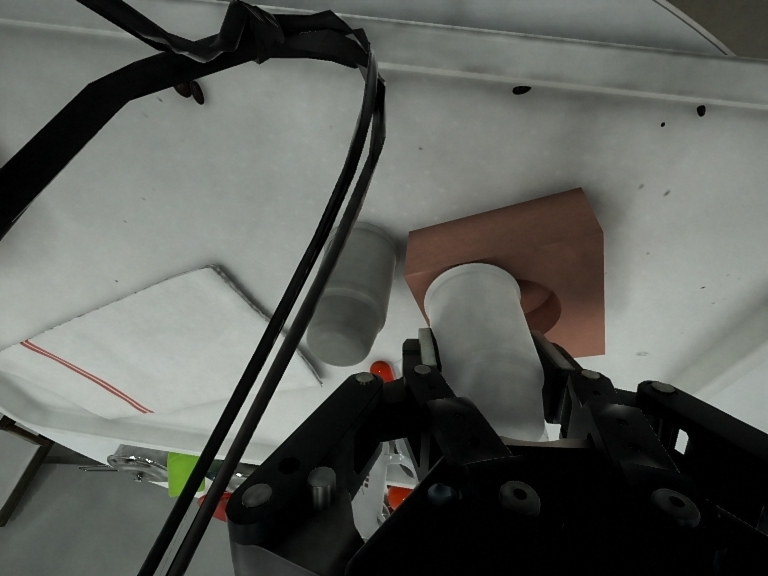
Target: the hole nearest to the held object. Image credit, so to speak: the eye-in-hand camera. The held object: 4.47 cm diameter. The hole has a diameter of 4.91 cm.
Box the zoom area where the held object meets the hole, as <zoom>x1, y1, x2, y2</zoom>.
<zoom>330, 190, 670, 530</zoom>
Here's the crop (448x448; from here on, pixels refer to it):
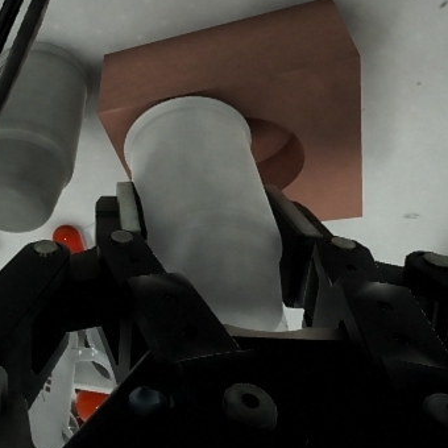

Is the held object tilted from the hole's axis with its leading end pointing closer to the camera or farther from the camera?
farther

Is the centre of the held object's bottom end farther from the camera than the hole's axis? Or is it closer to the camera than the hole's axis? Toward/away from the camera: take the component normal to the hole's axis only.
closer

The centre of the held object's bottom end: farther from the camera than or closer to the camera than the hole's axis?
closer

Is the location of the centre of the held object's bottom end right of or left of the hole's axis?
left

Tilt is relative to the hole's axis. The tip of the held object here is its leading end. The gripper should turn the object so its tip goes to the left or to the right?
So the tip goes to the right.
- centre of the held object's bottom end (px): (185, 144)
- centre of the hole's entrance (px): (235, 164)
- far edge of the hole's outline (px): (237, 203)
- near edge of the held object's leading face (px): (178, 95)
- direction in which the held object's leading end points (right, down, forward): [0.05, -0.62, 0.79]
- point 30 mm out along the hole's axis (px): (245, 230)
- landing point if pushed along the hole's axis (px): (185, 136)
